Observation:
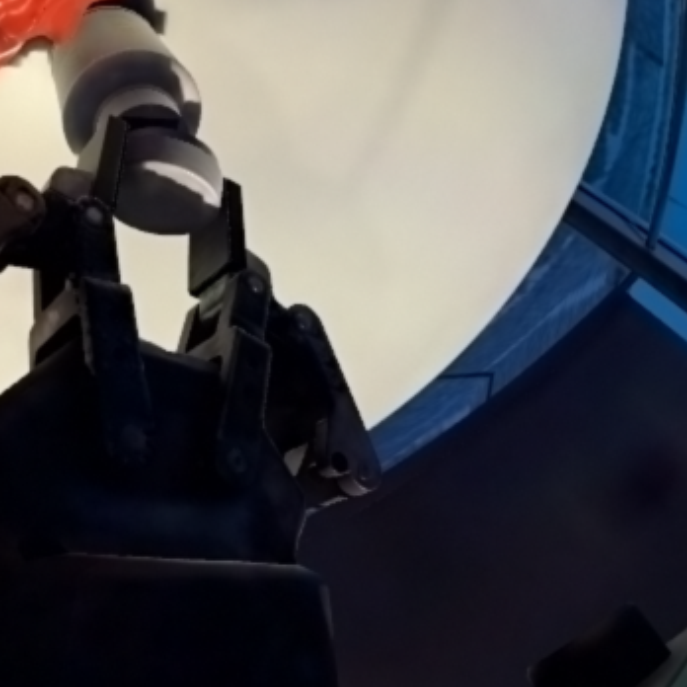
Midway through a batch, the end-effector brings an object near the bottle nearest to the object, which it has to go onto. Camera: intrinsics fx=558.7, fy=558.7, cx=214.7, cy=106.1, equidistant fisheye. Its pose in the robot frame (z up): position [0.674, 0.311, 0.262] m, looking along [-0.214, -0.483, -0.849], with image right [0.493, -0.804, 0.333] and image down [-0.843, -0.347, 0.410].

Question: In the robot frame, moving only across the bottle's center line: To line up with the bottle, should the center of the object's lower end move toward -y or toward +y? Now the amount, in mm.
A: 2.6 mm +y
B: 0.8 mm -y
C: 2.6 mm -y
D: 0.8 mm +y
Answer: A
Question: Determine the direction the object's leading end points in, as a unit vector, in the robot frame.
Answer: [0.48, -0.19, -0.86]
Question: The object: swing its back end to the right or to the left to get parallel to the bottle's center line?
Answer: Right
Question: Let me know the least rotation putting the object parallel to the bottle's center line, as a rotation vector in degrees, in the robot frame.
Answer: [11, 29, 0]
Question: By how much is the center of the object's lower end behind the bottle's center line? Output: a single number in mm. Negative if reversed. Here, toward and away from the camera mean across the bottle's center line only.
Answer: 1.2
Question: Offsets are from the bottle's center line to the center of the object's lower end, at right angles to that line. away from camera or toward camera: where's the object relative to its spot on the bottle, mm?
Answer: away from camera, 1.2 mm
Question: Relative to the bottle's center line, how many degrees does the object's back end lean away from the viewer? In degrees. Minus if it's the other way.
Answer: 10
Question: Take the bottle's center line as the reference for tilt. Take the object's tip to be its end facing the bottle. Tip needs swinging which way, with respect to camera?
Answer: Away from the camera.
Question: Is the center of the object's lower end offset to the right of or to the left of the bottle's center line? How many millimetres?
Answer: 2.6 mm right
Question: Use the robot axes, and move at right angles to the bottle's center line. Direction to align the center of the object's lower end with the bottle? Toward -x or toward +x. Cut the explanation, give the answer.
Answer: -x
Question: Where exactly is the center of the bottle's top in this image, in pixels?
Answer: (146, 144)
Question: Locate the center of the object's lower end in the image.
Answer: (165, 164)
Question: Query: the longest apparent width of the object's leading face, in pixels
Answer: 108
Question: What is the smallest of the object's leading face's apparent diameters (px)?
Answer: 68
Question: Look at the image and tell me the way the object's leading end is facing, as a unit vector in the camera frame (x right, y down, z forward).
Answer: [0.10, -0.69, 0.71]
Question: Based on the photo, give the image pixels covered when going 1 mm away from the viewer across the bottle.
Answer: 2.4
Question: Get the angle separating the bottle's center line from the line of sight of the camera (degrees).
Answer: 31
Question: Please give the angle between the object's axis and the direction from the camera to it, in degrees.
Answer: 51
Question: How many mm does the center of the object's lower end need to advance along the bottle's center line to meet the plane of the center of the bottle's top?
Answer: 14.8 mm
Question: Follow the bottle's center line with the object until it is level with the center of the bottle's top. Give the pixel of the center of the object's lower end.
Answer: (154, 144)
